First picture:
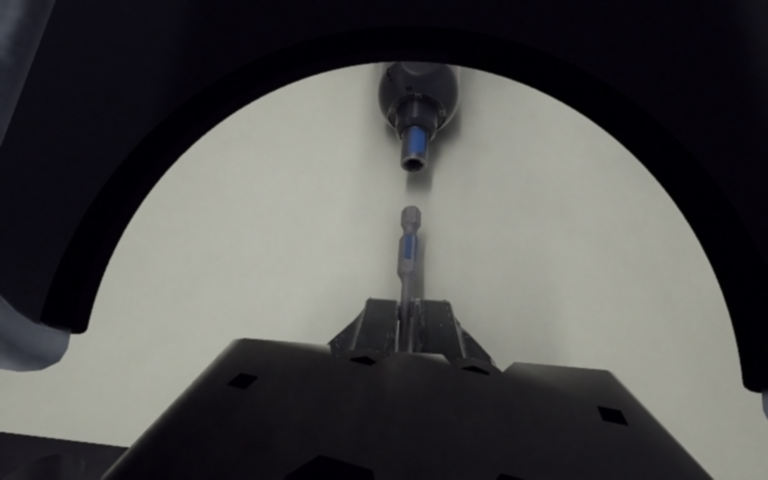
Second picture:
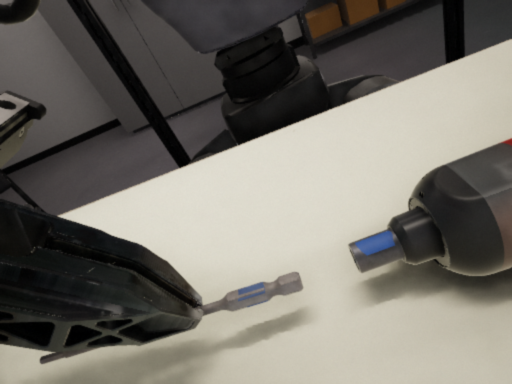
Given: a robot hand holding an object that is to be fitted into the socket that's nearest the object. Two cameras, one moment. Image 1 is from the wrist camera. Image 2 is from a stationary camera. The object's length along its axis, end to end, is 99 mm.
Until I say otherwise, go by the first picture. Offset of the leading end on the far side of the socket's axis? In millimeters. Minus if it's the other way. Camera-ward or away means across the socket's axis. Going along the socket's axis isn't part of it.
+1
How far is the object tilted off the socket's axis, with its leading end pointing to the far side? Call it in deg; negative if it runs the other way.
+5
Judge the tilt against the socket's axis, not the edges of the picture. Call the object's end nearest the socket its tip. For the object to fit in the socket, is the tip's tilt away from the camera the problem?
Yes
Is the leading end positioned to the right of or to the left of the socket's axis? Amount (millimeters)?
0 mm
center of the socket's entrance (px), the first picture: (413, 165)
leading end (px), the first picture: (411, 209)
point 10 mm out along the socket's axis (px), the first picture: (412, 187)
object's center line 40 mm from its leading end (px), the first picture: (405, 317)
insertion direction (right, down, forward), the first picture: [0.09, -0.91, 0.41]
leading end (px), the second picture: (301, 280)
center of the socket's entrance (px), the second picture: (354, 258)
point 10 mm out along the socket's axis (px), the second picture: (325, 269)
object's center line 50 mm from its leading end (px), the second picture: (165, 322)
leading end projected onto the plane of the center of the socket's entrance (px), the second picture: (354, 260)
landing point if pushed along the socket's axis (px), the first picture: (414, 166)
